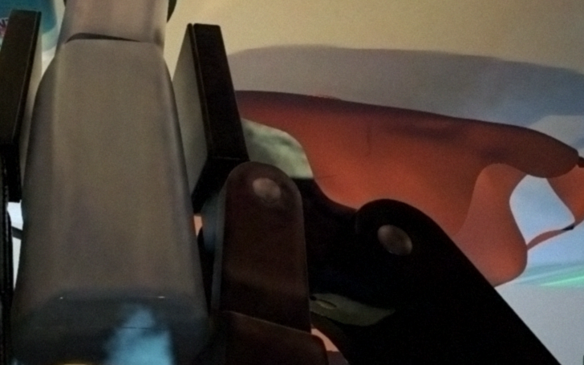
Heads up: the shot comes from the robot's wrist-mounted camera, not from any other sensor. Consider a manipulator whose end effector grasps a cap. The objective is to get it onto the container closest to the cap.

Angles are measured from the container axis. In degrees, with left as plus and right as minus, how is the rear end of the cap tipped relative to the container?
-8°
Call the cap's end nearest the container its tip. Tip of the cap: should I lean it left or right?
Right.
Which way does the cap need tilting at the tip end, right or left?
Right
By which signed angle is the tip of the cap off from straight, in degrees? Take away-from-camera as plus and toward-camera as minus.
+13°
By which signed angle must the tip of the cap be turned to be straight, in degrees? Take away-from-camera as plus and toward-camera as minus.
-13°
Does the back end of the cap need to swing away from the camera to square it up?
Yes
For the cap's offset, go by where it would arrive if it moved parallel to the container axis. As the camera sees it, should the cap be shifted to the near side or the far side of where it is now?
the far side
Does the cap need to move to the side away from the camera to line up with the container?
Yes
